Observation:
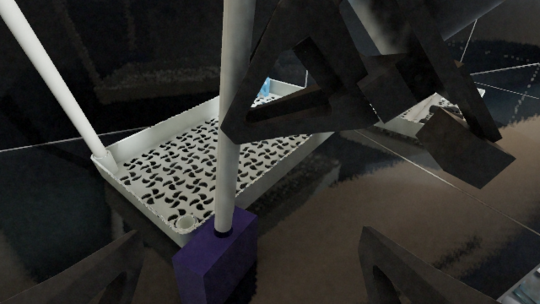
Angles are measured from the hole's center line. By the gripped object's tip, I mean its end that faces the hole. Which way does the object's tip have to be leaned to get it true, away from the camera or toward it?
Toward

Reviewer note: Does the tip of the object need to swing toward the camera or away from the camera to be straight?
The tip needs to swing 2° toward the camera.

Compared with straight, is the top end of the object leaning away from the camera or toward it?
Toward

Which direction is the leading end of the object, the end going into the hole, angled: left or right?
left

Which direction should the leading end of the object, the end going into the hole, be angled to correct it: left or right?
right

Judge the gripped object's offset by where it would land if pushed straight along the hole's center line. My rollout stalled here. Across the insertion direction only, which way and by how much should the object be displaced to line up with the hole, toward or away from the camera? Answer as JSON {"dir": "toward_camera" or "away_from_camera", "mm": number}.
{"dir": "away_from_camera", "mm": 3.8}

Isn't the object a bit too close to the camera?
Yes
